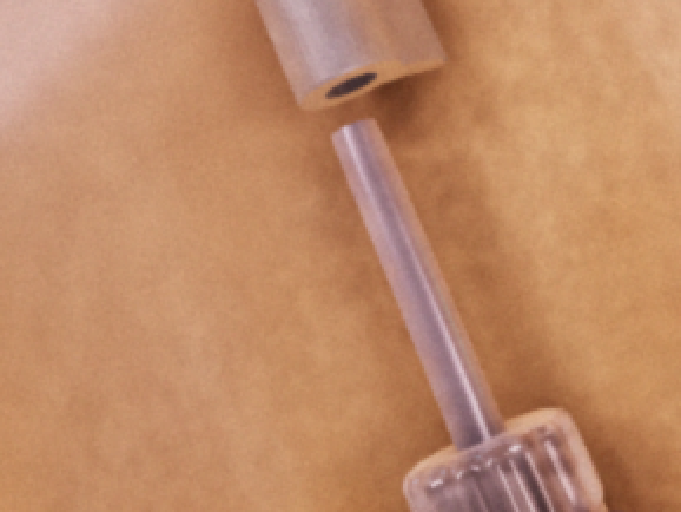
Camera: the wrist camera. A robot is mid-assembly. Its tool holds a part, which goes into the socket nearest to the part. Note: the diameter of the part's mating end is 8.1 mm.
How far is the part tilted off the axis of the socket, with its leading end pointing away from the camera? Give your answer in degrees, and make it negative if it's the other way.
0
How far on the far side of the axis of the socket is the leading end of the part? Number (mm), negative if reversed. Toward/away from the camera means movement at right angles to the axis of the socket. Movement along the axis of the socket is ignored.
0
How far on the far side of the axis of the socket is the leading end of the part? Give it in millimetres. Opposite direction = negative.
0
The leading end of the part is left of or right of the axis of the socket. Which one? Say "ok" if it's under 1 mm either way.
left
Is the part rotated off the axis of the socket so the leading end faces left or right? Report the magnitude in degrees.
0 deg
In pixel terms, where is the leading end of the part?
(352, 128)
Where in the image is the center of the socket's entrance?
(351, 85)
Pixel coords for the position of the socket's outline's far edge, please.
(353, 91)
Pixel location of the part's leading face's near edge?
(350, 123)
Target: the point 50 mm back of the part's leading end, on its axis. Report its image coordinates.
(479, 430)
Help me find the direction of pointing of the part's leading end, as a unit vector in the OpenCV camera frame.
[-0.40, -0.88, 0.25]
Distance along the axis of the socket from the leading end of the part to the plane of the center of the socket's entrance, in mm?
7 mm
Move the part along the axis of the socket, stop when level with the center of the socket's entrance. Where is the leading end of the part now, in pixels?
(337, 92)
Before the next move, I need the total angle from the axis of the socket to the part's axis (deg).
0 deg
